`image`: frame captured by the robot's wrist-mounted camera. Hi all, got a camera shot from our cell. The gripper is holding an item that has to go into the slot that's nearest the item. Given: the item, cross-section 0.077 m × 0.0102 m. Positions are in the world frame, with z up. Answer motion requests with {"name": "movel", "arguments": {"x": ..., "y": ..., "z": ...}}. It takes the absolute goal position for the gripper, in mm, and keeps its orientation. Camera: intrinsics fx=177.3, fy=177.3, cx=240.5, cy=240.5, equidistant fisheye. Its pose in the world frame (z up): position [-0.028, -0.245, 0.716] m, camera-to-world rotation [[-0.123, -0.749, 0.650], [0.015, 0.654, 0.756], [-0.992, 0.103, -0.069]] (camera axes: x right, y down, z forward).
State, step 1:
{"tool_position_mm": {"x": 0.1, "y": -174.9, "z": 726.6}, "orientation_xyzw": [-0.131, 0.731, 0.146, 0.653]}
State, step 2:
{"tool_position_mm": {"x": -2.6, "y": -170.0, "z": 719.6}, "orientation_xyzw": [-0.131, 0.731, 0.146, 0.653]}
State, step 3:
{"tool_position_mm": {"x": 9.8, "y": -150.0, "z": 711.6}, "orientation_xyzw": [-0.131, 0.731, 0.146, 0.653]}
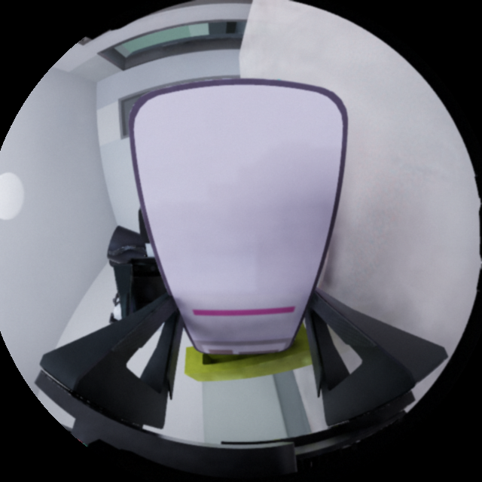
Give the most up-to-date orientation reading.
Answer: [-0.131, 0.731, 0.146, 0.653]
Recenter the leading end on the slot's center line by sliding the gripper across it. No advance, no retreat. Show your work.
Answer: Now at {"x": 9.8, "y": -150.0, "z": 711.6}
Move by {"x": 1.6, "y": 0.6, "z": 0.2}
x: 9.8 + 1.6 = 11.4
y: -150.0 + 0.6 = -149.4
z: 711.6 + 0.2 = 711.8
Final answer: {"name": "movel", "arguments": {"x": 11.4, "y": -149.4, "z": 711.8}}
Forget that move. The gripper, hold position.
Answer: {"name": "movel", "arguments": {"x": 9.8, "y": -150.0, "z": 711.6}}
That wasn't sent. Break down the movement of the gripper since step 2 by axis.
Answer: {"x": 12.4, "y": 20.0, "z": -8.0}
